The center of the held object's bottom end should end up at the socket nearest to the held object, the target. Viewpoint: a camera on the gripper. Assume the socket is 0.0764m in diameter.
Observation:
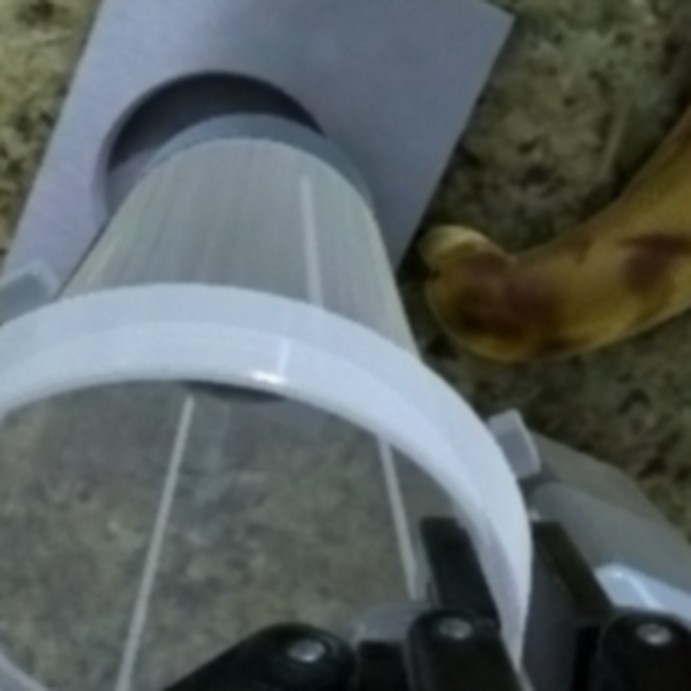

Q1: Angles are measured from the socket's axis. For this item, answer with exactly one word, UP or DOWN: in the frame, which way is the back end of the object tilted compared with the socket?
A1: DOWN
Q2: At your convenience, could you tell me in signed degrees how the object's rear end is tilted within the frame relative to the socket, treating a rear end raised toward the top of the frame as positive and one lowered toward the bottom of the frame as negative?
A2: -16°
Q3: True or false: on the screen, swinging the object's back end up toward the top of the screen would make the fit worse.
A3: False
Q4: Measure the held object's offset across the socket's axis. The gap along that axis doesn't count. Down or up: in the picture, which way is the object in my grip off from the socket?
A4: down
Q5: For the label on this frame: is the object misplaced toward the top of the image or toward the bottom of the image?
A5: Bottom
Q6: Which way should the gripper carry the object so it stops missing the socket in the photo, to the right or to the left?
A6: It should carry it to the left.
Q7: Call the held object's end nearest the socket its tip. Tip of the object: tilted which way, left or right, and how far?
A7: 2° to the right
